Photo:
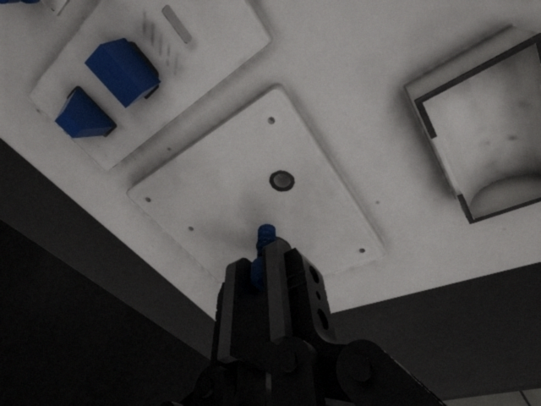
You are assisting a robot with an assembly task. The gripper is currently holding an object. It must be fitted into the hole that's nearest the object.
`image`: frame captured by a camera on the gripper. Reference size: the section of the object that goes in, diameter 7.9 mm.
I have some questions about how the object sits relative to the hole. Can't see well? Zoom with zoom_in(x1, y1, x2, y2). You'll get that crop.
zoom_in(250, 120, 380, 250)
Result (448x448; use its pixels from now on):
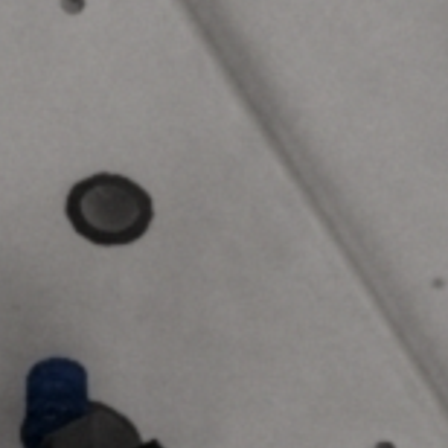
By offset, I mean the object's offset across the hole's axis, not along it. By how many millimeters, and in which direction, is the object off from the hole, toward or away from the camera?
7.8 mm away from the camera
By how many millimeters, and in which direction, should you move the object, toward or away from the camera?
7.8 mm toward the camera
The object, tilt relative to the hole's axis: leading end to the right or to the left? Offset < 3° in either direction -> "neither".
Left
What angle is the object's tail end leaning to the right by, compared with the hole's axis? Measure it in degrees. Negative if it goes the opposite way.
11
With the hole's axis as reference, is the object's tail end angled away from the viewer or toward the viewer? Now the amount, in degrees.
1° away
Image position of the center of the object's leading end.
(57, 376)
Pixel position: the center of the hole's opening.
(108, 210)
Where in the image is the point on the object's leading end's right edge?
(87, 380)
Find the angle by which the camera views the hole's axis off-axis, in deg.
33
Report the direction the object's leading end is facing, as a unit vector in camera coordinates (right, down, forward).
[-0.01, -0.64, 0.77]
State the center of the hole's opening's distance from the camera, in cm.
15.3 cm
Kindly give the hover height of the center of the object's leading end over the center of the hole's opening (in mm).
29.3
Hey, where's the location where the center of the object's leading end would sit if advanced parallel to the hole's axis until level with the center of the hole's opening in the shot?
(91, 250)
